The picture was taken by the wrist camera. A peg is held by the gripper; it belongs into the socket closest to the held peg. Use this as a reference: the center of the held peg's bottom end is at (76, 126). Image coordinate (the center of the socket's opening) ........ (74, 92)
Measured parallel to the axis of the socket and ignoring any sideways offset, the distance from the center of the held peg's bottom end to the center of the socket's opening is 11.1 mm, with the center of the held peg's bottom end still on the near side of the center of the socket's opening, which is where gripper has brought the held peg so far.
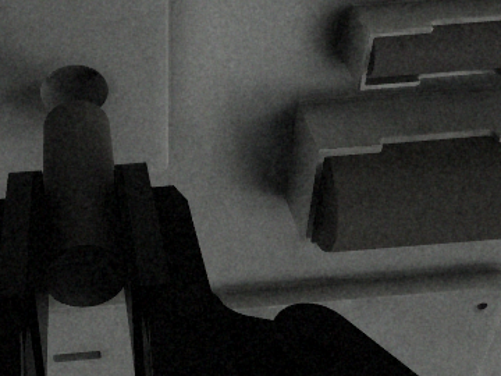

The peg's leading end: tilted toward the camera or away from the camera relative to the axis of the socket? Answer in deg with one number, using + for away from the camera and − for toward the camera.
6
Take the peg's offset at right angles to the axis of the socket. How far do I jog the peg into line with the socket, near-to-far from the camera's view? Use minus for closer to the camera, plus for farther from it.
-1.8 mm
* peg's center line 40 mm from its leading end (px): (82, 244)
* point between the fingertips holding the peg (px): (81, 224)
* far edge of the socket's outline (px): (76, 117)
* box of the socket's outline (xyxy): [41, 65, 107, 117]
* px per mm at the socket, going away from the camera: 3.1
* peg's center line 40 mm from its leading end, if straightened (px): (85, 258)
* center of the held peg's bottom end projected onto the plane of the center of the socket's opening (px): (74, 97)
